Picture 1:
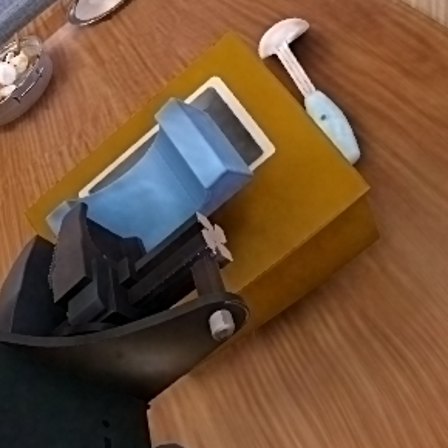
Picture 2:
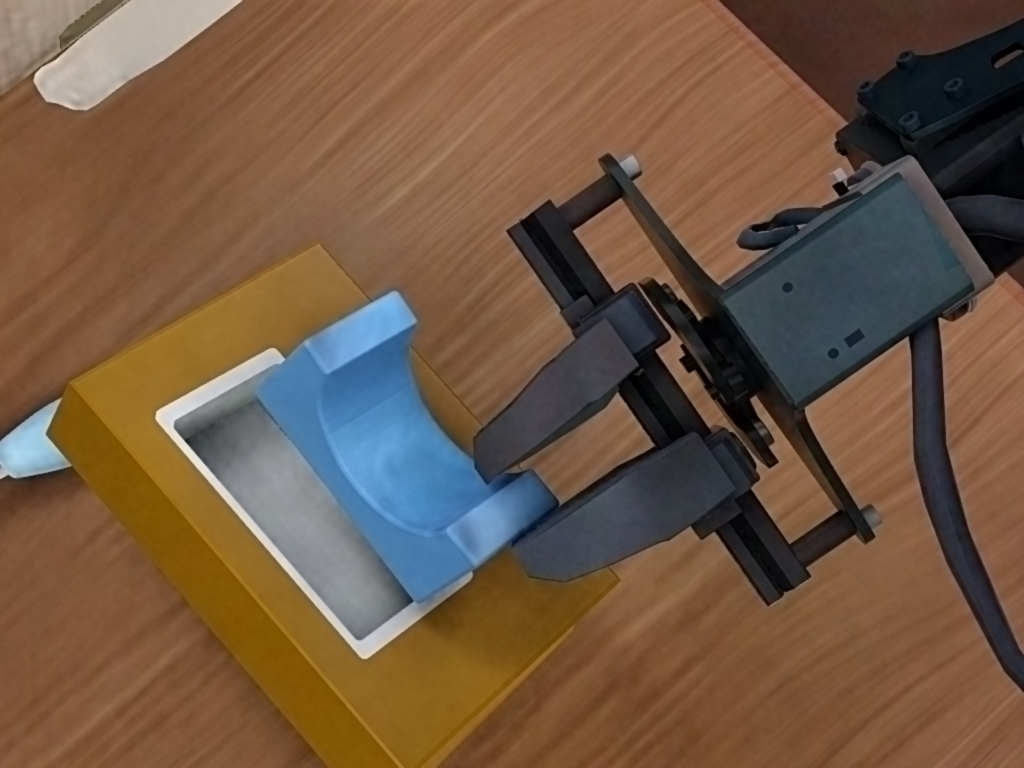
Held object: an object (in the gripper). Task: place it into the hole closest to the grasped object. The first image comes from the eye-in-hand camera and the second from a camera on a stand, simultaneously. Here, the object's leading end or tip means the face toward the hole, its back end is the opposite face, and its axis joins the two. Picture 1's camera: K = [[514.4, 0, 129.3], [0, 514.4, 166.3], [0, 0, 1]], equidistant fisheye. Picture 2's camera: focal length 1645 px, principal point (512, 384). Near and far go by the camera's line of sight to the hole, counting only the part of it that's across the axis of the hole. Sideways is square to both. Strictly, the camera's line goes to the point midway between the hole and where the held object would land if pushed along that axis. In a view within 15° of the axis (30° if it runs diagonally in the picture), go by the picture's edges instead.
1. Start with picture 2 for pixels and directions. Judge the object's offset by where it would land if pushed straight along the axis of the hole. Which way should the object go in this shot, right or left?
It should go left.

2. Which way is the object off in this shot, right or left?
It's off to the right.

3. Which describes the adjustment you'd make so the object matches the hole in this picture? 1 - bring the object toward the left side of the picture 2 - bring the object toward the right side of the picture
1

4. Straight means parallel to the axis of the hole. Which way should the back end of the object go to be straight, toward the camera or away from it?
Away from the camera, by 3°.

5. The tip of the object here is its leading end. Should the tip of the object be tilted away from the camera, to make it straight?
No

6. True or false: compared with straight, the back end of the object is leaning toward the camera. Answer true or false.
true

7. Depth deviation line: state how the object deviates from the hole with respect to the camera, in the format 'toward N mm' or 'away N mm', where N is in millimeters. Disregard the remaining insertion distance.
away 8 mm

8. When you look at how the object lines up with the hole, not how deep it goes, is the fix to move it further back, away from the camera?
No

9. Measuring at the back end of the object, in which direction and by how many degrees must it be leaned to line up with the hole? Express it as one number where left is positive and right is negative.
+6°

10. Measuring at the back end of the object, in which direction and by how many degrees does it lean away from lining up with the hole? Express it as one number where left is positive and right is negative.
-6°

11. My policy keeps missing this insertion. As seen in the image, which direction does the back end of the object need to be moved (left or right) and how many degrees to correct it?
Left, 6 degrees
